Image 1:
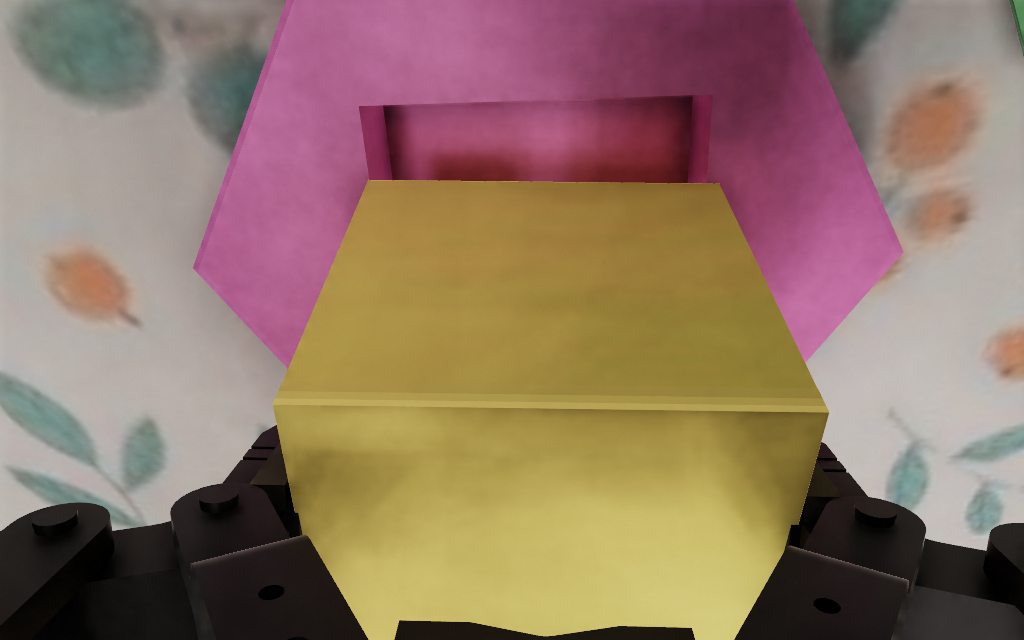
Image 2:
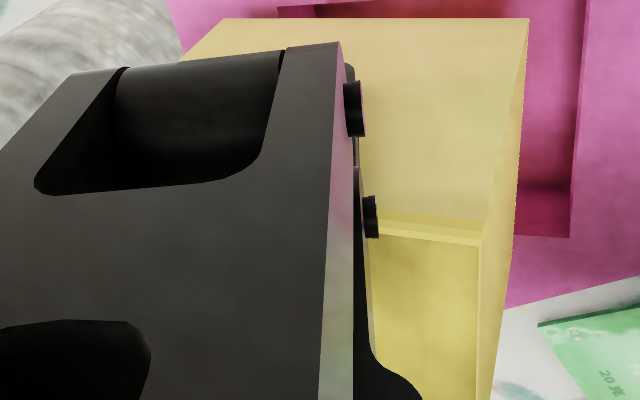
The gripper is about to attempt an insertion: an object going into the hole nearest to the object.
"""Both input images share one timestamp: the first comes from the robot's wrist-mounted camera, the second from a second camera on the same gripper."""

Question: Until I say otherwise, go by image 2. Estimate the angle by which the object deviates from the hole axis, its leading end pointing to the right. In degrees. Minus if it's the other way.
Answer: 1
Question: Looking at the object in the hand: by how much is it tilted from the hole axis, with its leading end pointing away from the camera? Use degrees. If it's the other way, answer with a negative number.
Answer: -1
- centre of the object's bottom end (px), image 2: (375, 147)
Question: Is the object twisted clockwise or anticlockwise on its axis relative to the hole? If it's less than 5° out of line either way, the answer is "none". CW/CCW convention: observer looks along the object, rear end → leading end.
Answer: none
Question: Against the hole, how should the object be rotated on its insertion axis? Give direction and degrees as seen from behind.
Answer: Anticlockwise 2°
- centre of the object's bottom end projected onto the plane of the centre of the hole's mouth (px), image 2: (383, 128)
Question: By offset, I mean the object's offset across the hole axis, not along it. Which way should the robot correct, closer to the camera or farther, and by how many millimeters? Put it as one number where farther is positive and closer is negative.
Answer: -5.1 mm
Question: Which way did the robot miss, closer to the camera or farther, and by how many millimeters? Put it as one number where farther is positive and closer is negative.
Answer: +5.1 mm
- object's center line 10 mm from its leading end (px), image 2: (364, 169)
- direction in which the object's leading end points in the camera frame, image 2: [0.33, -0.62, 0.71]
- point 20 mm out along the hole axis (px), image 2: (415, 173)
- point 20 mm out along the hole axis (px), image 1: (538, 308)
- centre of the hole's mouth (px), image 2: (430, 129)
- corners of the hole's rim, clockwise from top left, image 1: (358, 106), (715, 94), (690, 389), (400, 393)
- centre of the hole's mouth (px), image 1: (539, 261)
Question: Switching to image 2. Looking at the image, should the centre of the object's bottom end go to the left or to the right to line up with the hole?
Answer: right
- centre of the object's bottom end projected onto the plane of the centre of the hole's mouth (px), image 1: (541, 310)
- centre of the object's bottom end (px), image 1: (541, 332)
